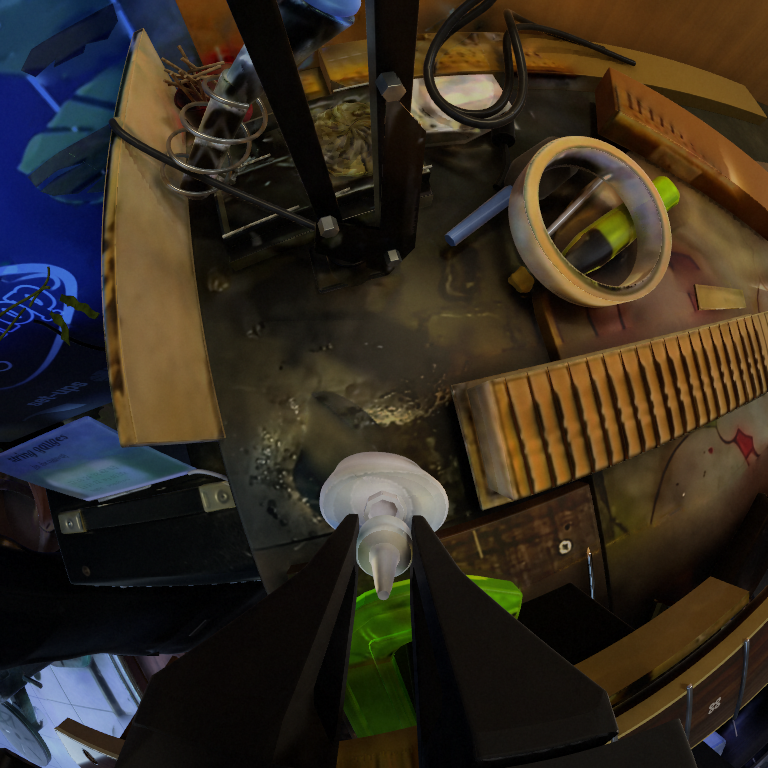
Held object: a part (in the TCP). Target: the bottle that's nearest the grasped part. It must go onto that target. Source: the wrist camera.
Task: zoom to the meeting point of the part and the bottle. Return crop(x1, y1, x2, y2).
crop(320, 470, 470, 620)
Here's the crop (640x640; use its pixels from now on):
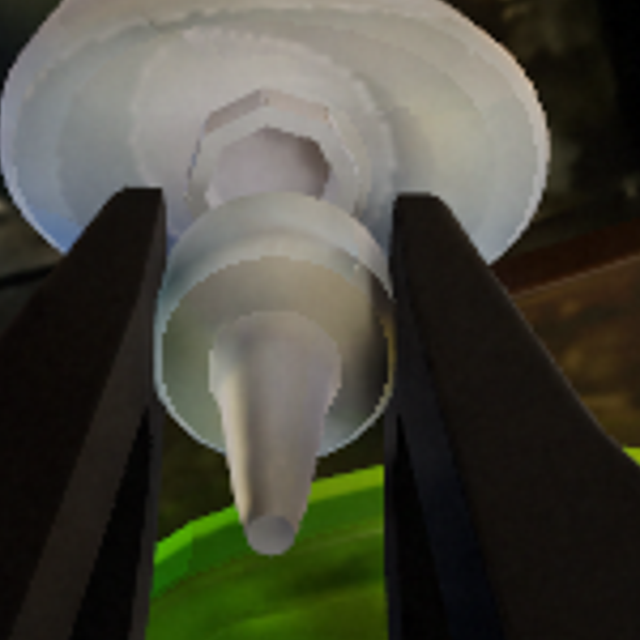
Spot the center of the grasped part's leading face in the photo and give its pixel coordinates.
[276, 302]
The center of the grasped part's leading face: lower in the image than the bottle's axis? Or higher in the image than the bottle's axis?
lower
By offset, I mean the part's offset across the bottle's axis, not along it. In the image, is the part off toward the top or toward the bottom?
Bottom
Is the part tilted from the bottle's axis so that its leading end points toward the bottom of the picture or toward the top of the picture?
up
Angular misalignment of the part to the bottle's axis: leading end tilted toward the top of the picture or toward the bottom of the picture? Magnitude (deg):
2.9° up
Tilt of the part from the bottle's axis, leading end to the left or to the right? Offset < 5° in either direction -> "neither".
neither
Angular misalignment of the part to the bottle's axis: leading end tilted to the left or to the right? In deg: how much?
2.0° right
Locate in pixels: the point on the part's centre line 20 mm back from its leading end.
[273, 415]
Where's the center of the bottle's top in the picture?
[273, 191]
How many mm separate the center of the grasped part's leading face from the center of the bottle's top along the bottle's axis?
Can't tell exactly when looking along the axis: roughly 0 to 4 mm. A look from the side would settle it.
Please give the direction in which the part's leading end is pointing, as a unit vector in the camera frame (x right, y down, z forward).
[0.01, 0.06, 1.00]
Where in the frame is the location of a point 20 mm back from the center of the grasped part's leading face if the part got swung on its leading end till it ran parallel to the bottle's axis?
[285, 399]
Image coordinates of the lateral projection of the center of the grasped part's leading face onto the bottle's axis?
[274, 198]
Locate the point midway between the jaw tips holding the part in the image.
[278, 257]
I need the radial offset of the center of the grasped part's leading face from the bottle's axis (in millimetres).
7.6
